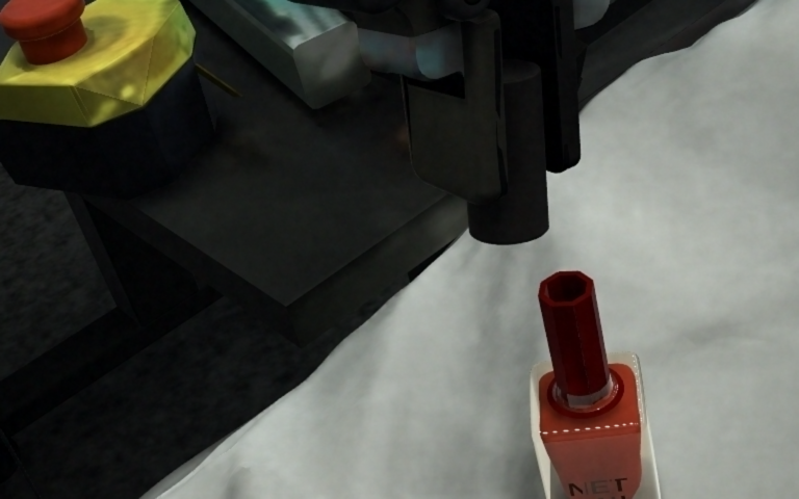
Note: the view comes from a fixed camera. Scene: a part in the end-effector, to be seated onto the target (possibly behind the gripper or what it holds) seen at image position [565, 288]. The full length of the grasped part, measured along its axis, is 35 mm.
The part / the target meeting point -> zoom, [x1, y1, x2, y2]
[410, 160, 640, 390]
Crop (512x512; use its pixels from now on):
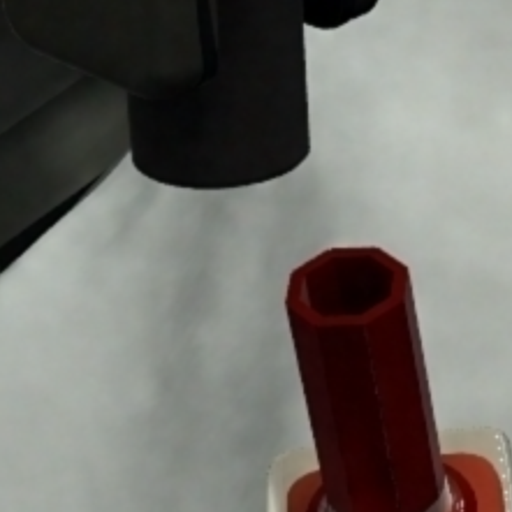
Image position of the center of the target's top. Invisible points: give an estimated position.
[346, 285]
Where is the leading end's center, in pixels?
[220, 154]
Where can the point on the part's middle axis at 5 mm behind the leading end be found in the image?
[217, 105]
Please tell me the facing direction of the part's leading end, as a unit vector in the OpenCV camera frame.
[0.10, 0.91, 0.40]
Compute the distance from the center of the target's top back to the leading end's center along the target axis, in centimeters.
2.23 cm
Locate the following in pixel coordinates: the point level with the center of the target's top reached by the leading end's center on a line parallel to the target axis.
[259, 331]
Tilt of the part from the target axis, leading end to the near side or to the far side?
Near side
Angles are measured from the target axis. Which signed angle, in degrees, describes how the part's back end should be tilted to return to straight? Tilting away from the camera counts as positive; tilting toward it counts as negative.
-13.4°
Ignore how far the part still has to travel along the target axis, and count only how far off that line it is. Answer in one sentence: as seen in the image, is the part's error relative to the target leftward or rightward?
Its error is leftward.
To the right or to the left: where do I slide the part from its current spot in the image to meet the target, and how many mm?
To the right, 9.4 mm
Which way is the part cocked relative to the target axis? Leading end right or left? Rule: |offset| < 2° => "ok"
Left
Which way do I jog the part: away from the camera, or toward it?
away
